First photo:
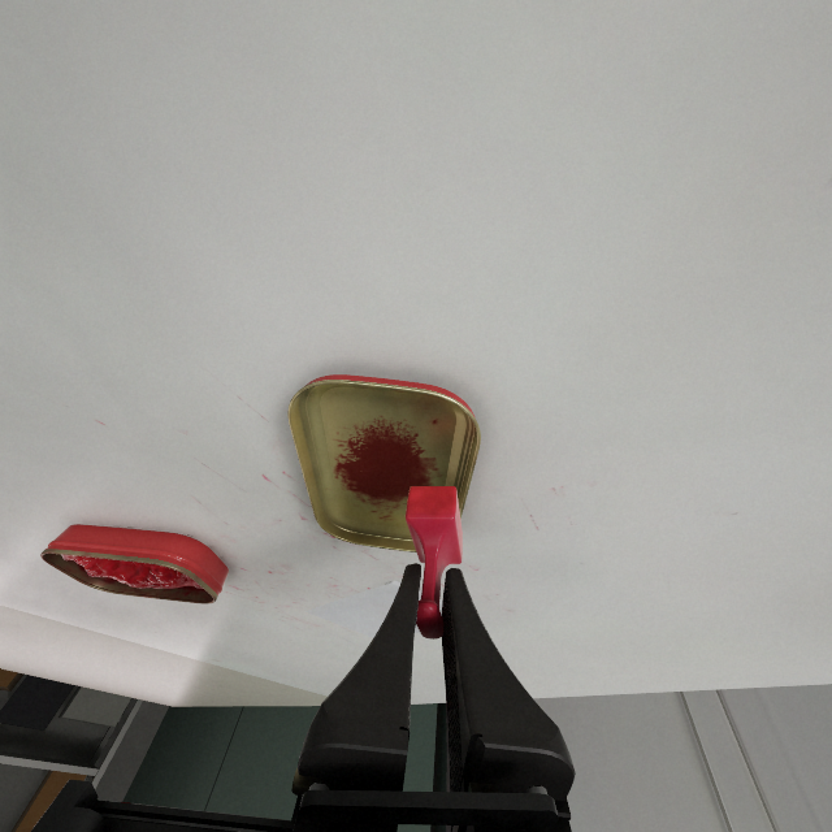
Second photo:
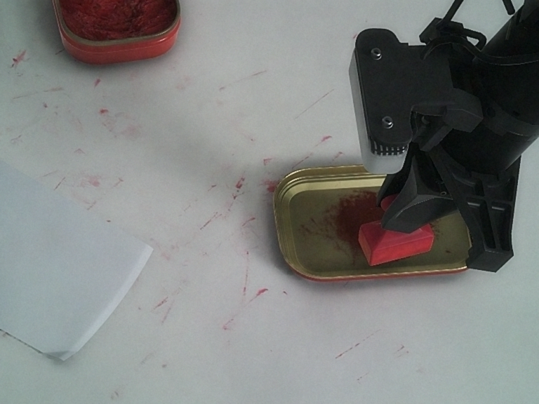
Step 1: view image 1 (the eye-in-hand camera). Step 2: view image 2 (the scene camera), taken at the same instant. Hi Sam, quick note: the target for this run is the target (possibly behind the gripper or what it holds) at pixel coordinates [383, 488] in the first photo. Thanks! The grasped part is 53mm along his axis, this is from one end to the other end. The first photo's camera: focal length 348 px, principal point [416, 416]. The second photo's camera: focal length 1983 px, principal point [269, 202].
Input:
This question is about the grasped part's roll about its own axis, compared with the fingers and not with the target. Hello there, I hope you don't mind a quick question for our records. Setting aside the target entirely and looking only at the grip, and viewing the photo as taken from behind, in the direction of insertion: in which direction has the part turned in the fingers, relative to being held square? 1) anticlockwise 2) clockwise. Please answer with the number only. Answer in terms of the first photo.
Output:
1

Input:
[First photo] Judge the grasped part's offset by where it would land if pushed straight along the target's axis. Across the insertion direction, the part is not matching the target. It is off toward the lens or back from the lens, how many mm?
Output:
Toward the lens, 3.9 mm.

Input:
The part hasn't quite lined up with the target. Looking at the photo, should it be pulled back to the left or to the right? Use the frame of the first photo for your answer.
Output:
It should be pulled back to the left.

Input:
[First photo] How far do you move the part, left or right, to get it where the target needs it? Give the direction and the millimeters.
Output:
28.6 mm left

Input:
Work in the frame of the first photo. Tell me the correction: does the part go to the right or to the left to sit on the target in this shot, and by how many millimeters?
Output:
To the left, 28.6 millimeters
